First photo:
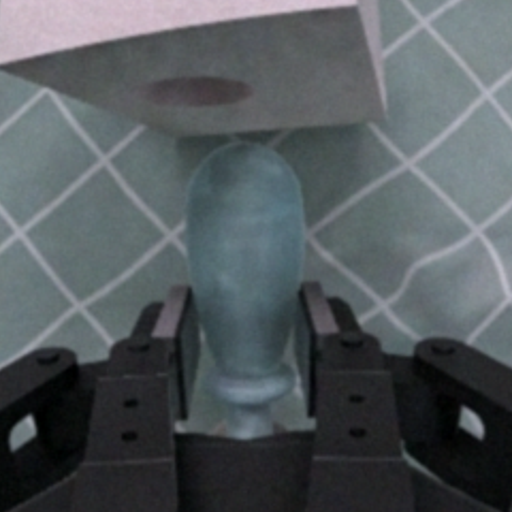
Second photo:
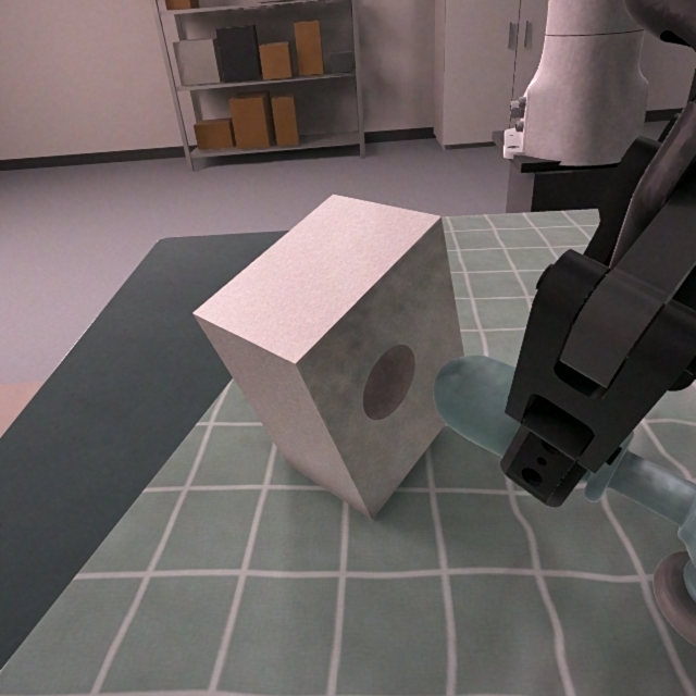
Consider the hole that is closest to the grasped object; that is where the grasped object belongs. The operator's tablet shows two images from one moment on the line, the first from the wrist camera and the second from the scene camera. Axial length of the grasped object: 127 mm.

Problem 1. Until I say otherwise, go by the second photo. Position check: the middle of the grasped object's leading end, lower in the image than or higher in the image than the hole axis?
Higher
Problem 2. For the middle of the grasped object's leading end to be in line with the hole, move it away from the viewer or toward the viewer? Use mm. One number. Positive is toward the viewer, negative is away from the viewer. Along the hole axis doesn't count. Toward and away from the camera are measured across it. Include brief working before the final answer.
The second photo: leading end at (439, 376), hole at (390, 382)
The first photo: leading end at (242, 141), hole at (196, 93)
Let g be the gap along the axis, d the offset away from the second photo's camera, and s the offset downward in the second photo
s ≈ -9.9 mm
In the second photo it looks 16.1 mm out along the axis: 0.86 g + 0.52 d + 0.01 s = 16.1
In the first photo it looks 12.1 mm across the axis (right is positive): 0.8 d - 0.6 s = 12.1
Solving: g = 14.2 mm, d = 7.7 mm
Answer: 7.7
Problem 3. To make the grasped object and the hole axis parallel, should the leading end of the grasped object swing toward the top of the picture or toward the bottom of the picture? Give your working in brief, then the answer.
Leading end at (439, 376)
50 mm back along its center line: (563, 440)
If it were straight, that would be at (566, 428)
The difference has a component of 12.3 px toward the bottom of the picture
At about 3.0 px/mm, that's 12.3 / 3.0 = 4.1 mm
Its tail end leans asin(4.1 / 50) = 5° that way, so its leading end points toward the top of the picture
Answer: Down
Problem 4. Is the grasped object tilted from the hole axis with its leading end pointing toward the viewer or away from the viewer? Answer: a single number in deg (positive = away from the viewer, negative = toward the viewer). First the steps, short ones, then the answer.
If it were straight, the grasped object would be seen about 63° from end-on
It's seen about 68° from end-on
Its tail end leans 68 - 63 = 5° away from the viewer, so its leading end points toward the viewer
Answer: -5
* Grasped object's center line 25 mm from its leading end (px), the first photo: (245, 235)
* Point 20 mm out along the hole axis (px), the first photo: (196, 165)
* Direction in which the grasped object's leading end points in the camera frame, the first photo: [-0.03, -1.00, -0.06]
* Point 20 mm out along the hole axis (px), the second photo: (432, 401)
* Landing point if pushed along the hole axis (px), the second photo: (409, 363)
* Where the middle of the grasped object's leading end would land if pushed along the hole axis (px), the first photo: (241, 89)
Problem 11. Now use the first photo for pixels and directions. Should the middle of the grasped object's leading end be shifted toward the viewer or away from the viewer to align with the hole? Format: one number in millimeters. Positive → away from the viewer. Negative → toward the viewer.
2.8
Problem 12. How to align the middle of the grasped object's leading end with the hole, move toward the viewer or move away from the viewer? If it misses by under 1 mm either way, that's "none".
Away
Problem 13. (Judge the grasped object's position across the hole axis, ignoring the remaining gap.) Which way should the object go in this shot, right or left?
It should go left.
